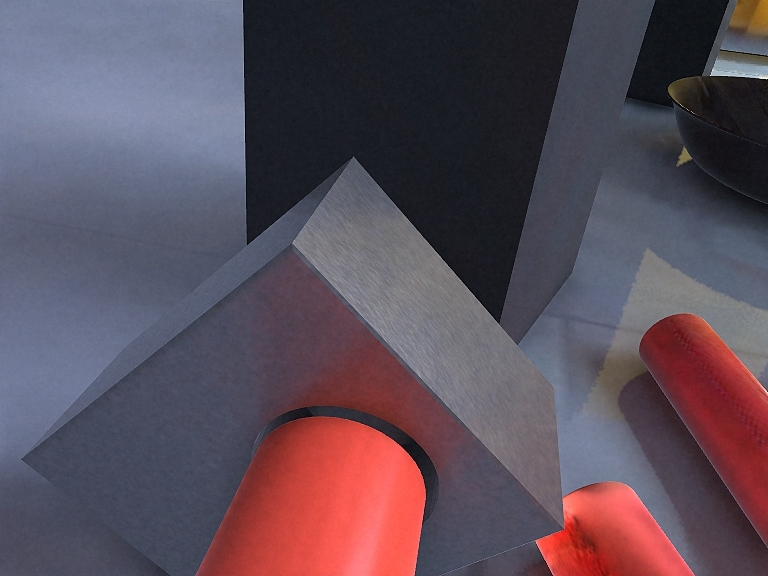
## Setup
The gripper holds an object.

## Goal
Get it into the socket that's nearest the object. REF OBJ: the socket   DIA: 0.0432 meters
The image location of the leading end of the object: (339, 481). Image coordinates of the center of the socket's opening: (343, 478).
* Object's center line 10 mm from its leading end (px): (327, 518)
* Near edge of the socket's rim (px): (365, 410)
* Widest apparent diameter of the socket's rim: 192 px
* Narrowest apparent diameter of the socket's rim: 130 px
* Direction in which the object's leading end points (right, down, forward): [0.18, -0.48, 0.86]
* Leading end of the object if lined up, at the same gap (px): (340, 490)
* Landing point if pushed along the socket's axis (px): (343, 469)

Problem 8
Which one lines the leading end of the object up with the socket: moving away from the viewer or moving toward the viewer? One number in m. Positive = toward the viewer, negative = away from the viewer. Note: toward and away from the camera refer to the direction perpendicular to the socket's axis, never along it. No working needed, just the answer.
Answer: -0.0027

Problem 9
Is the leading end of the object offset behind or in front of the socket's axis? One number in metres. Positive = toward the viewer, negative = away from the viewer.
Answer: +0.0027

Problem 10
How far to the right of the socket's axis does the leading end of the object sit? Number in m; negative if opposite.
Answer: -0.0007

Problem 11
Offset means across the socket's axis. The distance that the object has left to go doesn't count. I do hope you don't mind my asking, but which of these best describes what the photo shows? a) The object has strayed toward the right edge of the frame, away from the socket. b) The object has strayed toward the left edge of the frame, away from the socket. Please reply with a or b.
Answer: b

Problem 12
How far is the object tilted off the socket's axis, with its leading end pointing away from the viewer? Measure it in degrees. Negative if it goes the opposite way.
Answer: +1
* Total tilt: 1°
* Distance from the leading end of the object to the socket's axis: 0.0028 m
